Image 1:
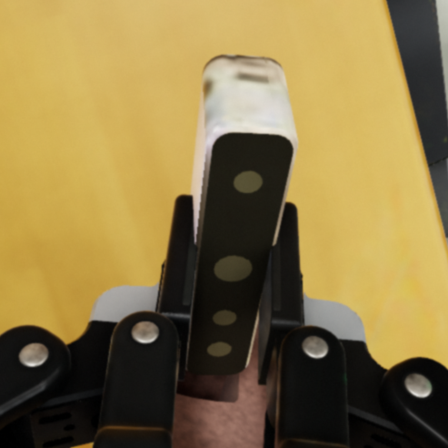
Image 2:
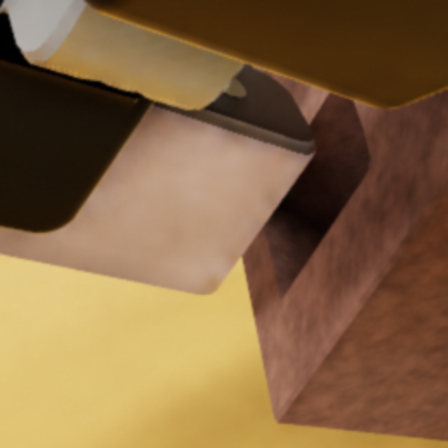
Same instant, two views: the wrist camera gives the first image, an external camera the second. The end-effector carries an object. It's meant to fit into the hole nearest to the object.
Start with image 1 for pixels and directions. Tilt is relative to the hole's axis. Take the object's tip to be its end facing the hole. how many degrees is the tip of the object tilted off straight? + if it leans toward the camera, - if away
-9°
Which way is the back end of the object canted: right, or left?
It's canted left.
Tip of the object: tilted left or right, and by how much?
Right by 4°
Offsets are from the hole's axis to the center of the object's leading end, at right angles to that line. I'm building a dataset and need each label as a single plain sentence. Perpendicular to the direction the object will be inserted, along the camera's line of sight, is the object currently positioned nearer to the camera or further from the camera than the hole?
It is positioned further from the camera.
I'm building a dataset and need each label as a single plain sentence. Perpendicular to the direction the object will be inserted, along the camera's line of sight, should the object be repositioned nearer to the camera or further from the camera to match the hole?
It should be repositioned nearer to the camera.
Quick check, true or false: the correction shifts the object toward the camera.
True
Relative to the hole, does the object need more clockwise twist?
Yes.
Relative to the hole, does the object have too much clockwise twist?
No.
